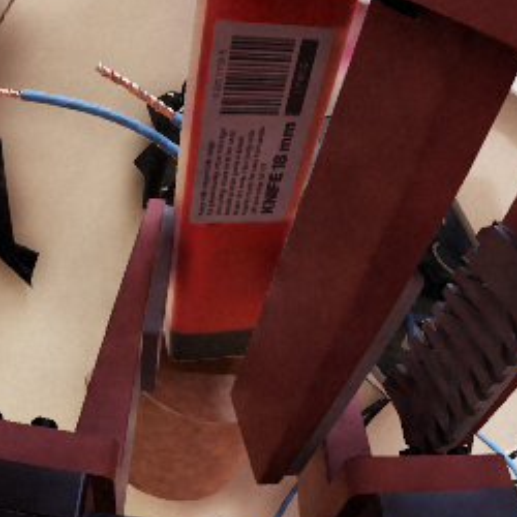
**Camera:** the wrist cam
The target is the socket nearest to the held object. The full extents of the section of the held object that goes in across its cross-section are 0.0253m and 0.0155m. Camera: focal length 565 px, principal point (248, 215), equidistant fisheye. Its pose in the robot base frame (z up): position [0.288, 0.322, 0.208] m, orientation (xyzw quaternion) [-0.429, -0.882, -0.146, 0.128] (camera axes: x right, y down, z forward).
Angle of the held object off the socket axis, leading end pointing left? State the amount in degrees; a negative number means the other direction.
-6

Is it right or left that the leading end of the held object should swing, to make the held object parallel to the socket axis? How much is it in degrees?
6° left

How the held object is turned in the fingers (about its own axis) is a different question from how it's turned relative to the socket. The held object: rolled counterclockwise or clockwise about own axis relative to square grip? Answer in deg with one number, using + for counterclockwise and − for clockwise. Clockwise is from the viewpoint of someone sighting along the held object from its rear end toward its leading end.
13

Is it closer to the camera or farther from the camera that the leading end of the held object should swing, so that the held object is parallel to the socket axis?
closer

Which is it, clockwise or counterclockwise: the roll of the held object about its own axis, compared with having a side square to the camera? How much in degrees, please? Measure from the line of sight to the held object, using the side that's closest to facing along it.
19° counterclockwise

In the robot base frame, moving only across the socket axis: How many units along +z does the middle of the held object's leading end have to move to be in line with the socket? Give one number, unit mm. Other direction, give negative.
1.6

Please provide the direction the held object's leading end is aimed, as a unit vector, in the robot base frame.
[0.60, 0.55, -0.57]

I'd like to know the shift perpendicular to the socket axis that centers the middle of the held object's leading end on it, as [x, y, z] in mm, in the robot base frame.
[0.7, 0.3, 1.6]

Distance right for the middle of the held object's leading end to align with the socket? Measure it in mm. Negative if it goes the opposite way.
0.8

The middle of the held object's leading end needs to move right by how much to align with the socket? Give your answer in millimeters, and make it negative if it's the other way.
0.8

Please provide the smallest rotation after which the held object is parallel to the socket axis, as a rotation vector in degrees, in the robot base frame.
[0, -12, -11]

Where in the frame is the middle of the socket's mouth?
(205, 353)

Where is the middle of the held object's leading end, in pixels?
(207, 340)

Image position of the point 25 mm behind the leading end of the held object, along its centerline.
(218, 286)

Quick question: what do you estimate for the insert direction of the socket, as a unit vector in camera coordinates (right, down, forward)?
[-0.32, 0.82, 0.47]

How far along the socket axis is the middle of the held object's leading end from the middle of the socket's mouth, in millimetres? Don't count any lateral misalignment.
3.6 mm

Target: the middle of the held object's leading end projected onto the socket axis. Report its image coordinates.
(208, 344)

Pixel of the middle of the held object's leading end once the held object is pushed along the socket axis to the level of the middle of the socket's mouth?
(204, 348)
